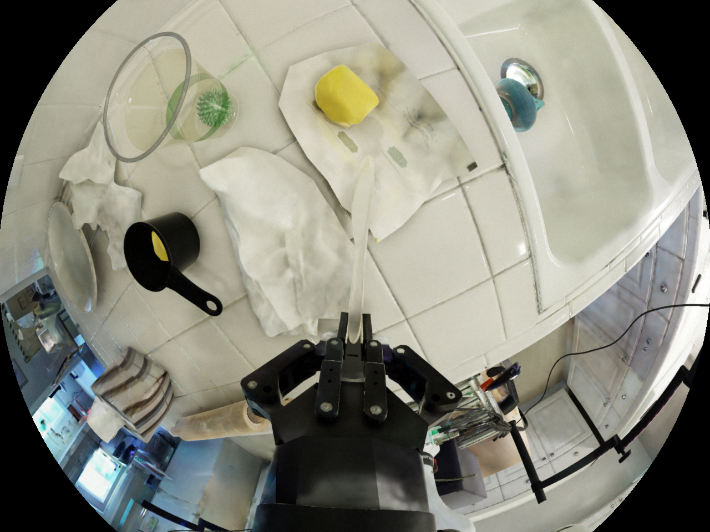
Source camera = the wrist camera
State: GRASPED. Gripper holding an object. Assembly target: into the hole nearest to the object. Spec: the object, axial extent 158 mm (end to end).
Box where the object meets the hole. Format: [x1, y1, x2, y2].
[310, 270, 410, 370]
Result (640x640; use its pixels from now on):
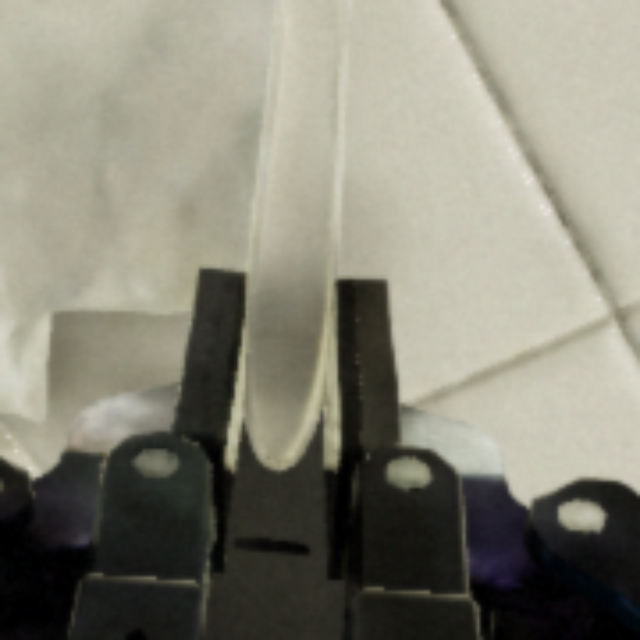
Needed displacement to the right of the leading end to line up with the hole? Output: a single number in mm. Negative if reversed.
0
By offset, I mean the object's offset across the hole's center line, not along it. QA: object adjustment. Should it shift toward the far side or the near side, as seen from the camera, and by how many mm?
Far side, 4 mm
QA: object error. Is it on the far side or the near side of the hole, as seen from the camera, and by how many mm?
Near side, 4 mm
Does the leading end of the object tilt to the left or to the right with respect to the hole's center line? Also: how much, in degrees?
1° left
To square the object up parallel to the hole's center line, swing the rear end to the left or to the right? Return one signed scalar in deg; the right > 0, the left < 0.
-1
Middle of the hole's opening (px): [271, 545]
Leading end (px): [275, 467]
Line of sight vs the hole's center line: 47°
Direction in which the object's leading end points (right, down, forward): [-0.07, 0.93, 0.35]
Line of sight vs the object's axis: 51°
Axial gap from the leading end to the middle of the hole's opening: 19 mm
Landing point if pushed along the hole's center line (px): [269, 563]
